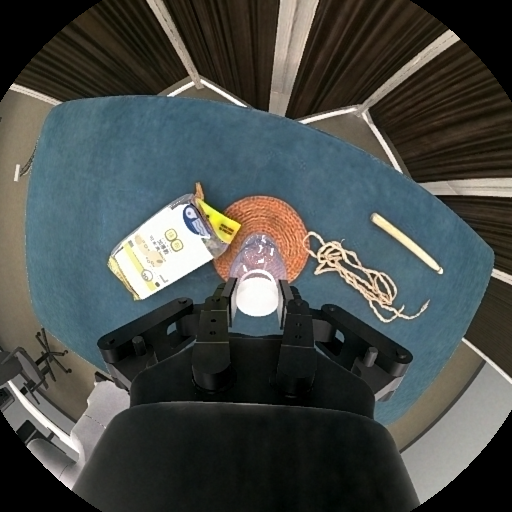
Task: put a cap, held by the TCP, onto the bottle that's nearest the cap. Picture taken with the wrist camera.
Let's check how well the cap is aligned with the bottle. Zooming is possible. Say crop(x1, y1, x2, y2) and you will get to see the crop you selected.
crop(220, 250, 320, 350)
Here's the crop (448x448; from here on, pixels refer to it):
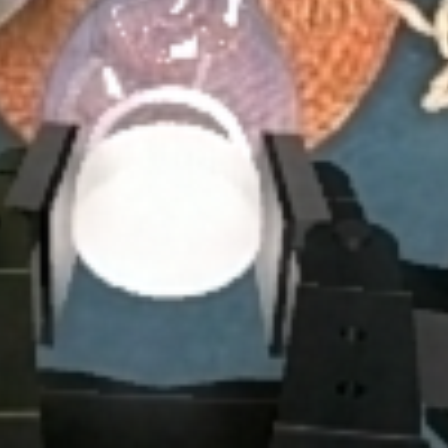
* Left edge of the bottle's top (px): [82, 164]
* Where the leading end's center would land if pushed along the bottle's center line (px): [169, 167]
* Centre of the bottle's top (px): [167, 167]
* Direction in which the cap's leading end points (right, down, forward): [0.04, -0.56, 0.83]

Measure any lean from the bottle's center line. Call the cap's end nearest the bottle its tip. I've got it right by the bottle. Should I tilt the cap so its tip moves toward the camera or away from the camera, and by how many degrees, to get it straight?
Tip away from the camera, 21°

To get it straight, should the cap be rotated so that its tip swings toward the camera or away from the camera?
Away from the camera
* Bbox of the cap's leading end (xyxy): [76, 121, 262, 255]

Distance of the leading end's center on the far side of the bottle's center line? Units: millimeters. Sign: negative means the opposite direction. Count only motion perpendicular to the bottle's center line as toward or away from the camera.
0
